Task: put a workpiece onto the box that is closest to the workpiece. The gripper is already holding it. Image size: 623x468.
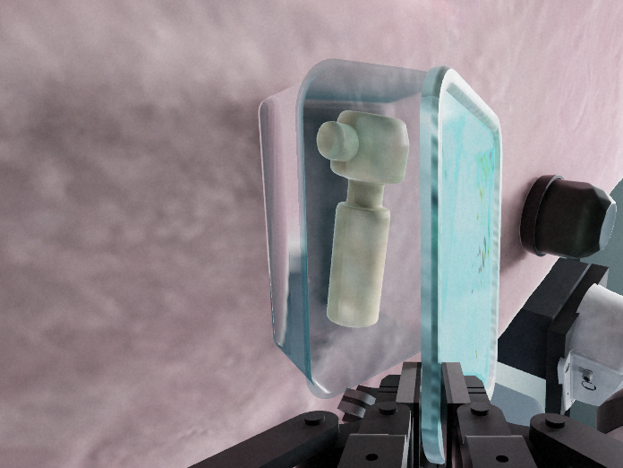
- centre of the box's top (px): (392, 236)
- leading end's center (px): (464, 270)
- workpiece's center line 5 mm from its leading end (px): (474, 270)
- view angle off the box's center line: 51°
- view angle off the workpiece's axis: 75°
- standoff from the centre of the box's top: 39.5 mm
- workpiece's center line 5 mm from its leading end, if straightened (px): (473, 273)
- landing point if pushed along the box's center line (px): (398, 253)

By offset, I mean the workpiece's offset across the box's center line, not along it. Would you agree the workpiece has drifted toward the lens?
No

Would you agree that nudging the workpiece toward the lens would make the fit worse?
No

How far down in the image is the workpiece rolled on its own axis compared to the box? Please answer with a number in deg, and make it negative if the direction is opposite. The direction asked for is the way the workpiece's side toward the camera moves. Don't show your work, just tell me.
-8

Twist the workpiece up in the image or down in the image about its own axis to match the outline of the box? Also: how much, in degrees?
down, 8°

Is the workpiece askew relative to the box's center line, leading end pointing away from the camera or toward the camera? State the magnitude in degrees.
toward, 13°

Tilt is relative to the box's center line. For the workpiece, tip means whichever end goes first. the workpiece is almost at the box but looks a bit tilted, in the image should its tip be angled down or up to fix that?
its tip should be angled up.

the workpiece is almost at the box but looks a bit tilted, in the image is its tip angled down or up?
its tip is angled down.

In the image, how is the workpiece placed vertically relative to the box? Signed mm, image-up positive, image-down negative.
-7.1 mm
